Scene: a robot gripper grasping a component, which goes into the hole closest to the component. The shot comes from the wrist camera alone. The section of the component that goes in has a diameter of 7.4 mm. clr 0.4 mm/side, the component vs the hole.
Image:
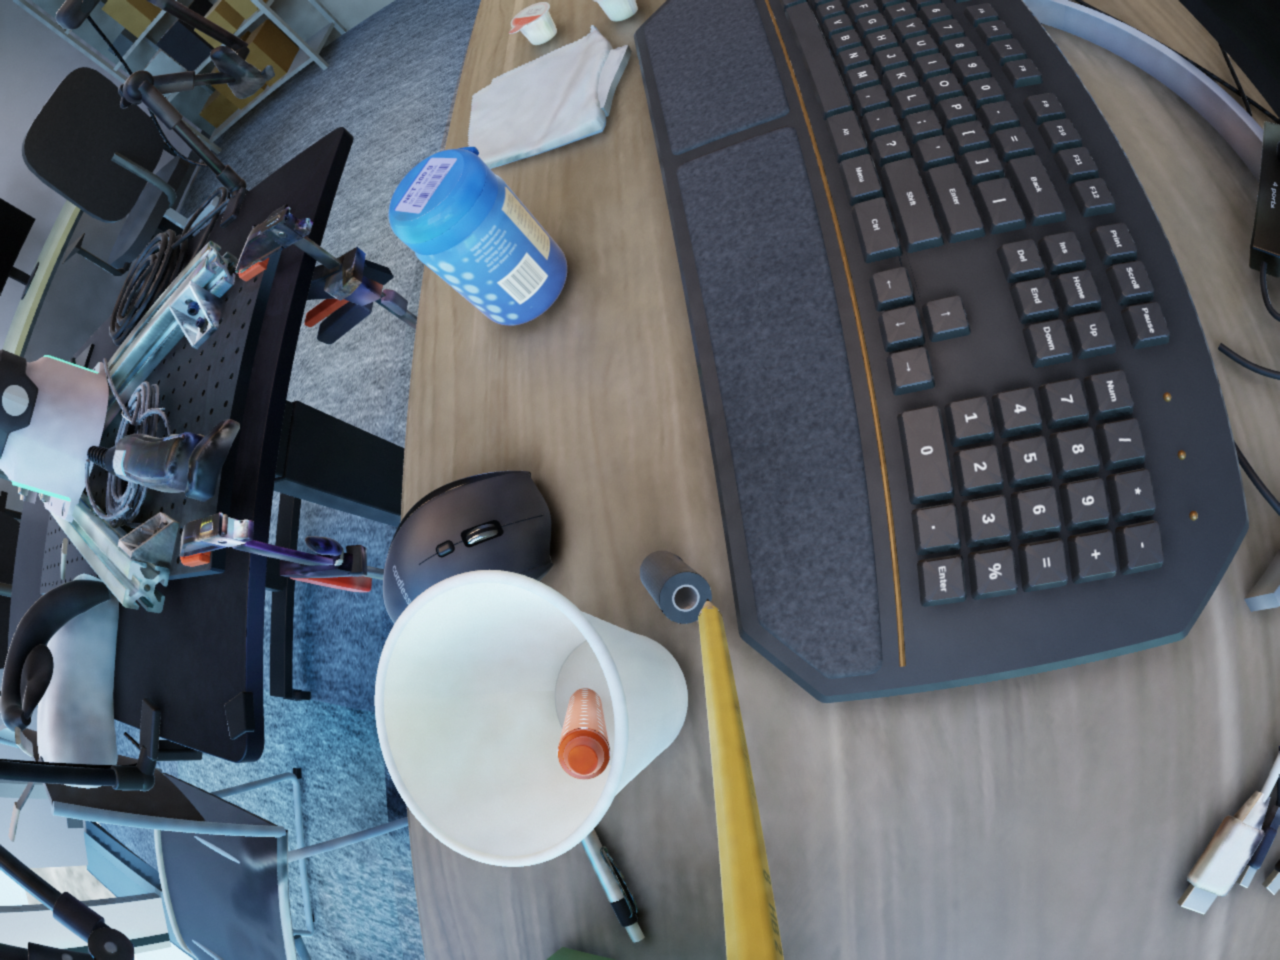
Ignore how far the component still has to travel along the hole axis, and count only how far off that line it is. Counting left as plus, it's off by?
-5.8 mm
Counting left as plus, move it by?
5.8 mm
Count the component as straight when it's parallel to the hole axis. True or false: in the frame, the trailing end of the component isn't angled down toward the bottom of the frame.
False
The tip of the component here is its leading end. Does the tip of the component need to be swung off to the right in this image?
No.
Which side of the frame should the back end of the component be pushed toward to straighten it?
Right
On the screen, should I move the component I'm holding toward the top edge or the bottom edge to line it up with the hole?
bottom
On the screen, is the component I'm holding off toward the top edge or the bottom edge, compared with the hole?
top
